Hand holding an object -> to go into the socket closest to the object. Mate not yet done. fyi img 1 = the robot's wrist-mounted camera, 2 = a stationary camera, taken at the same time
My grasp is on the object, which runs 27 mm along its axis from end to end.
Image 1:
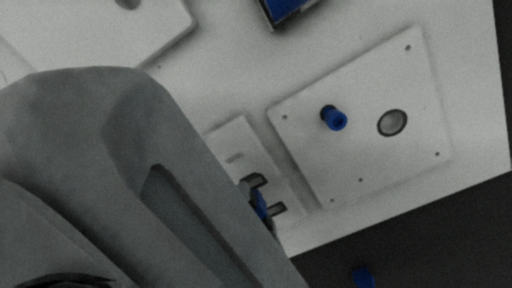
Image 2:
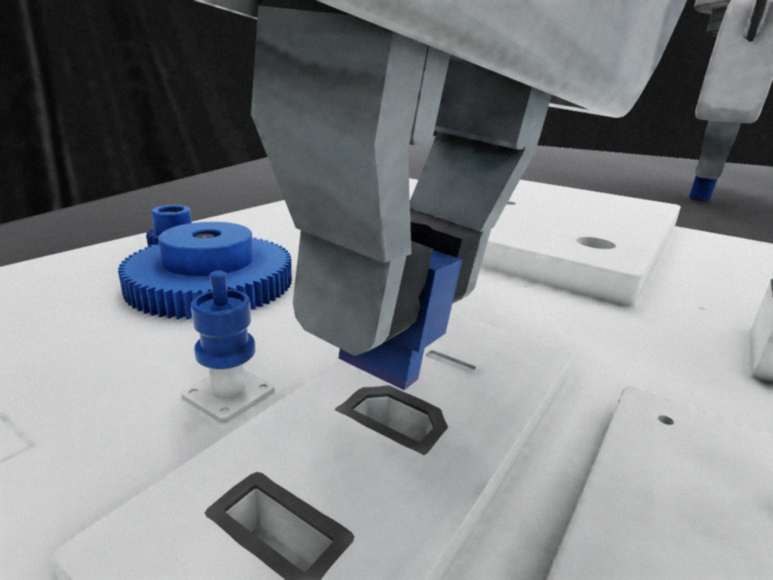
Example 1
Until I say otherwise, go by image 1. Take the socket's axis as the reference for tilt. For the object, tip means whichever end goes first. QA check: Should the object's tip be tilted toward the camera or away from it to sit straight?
The tip should be tilted 7° toward the camera.
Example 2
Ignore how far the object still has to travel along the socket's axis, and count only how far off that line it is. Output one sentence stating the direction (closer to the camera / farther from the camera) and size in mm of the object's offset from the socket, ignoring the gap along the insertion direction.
The object is 4.3 mm farther from the camera.
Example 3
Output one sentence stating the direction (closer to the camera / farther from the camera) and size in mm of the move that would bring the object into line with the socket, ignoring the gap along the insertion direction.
Move it 4.3 mm closer to the camera.
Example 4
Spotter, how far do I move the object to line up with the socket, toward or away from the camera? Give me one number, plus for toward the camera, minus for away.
+4.3 mm
